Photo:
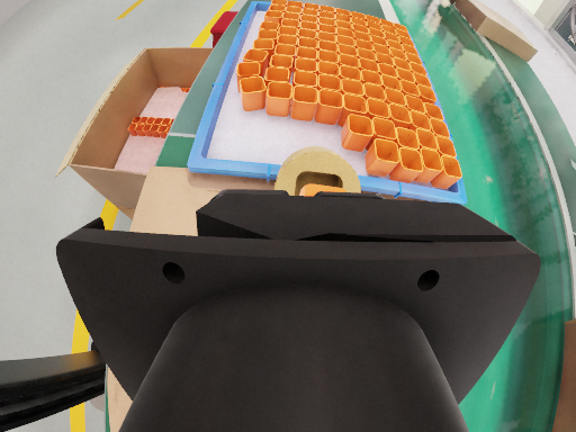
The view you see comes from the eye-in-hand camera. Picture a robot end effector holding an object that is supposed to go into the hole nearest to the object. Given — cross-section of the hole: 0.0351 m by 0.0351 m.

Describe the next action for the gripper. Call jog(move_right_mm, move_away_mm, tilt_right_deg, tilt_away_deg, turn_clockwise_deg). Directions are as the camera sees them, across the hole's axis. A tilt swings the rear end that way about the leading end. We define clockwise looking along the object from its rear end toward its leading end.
jog(-0.4, -0.4, 0, 2, -1)
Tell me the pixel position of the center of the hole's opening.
[317, 195]
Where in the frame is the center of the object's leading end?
[322, 208]
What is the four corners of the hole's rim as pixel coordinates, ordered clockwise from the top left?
[297, 169], [344, 175], [336, 219], [292, 214]
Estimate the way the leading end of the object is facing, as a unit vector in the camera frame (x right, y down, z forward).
[0.05, -0.34, 0.94]
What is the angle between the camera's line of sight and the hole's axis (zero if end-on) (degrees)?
17°
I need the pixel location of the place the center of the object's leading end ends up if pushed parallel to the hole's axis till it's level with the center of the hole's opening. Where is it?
[318, 195]
